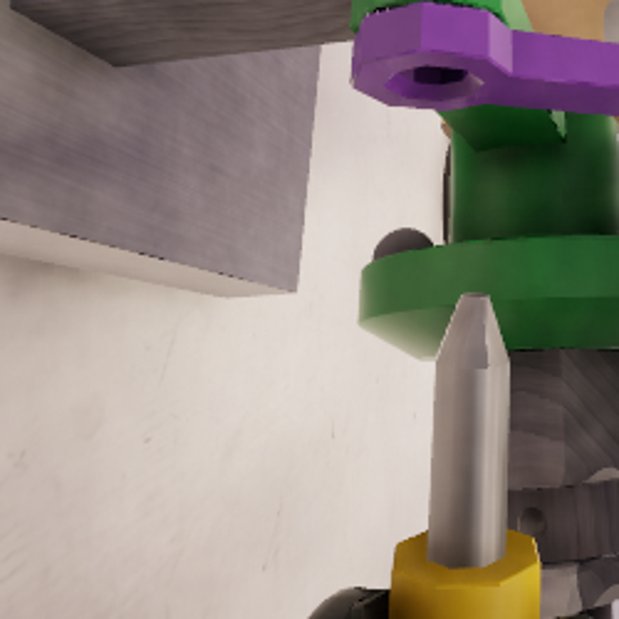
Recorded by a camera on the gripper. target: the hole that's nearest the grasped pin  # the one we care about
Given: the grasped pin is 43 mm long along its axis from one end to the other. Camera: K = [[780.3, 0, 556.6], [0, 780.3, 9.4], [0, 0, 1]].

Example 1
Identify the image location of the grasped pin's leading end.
(474, 294)
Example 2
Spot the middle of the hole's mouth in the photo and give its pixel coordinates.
(434, 83)
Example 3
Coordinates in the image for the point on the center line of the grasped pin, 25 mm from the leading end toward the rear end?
(464, 588)
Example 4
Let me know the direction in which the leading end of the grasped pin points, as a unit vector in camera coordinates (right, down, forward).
[0.01, -0.97, 0.25]
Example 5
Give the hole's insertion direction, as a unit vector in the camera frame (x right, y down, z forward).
[-0.04, -0.90, 0.43]
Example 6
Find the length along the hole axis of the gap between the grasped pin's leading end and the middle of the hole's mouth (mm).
24 mm
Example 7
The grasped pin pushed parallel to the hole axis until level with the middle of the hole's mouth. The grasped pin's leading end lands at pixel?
(475, 69)
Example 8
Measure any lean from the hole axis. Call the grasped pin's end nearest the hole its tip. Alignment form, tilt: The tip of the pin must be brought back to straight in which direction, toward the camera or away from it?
The tip must be brought back 12° away from the camera.
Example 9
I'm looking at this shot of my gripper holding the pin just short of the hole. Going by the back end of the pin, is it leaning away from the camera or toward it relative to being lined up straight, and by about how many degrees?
Away from the camera, 12°
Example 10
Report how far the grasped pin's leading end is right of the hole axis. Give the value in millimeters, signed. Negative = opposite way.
5
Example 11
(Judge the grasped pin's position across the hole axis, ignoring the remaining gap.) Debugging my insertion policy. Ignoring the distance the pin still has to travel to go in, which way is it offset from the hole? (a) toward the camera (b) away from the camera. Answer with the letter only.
a
